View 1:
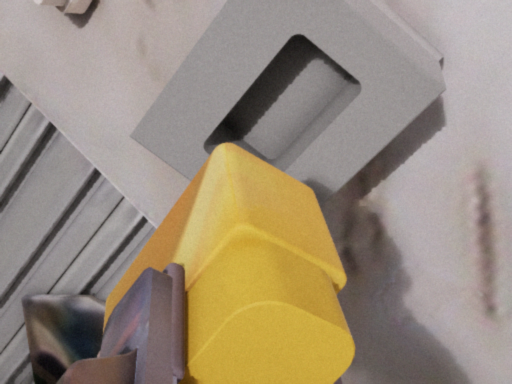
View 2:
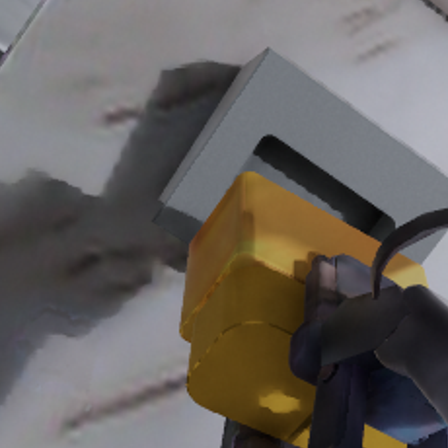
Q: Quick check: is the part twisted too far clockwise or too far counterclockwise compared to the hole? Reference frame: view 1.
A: counterclockwise
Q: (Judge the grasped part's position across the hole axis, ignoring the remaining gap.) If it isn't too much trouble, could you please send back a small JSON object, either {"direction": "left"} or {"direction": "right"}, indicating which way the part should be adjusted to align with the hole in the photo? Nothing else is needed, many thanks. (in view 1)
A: {"direction": "right"}
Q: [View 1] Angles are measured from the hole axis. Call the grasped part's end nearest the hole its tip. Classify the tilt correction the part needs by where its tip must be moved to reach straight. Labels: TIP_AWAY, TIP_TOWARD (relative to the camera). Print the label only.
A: TIP_TOWARD
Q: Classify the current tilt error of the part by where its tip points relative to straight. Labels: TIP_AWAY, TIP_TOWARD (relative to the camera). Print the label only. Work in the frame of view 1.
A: TIP_AWAY
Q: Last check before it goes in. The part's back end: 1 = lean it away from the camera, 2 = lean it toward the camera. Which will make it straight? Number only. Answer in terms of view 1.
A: 1
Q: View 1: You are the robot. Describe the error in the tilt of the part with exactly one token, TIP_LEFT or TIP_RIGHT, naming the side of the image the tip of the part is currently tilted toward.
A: TIP_LEFT
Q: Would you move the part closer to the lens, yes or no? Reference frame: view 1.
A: Yes
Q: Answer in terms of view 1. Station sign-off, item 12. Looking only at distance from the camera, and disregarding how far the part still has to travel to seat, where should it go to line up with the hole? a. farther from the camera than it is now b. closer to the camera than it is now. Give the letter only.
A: b
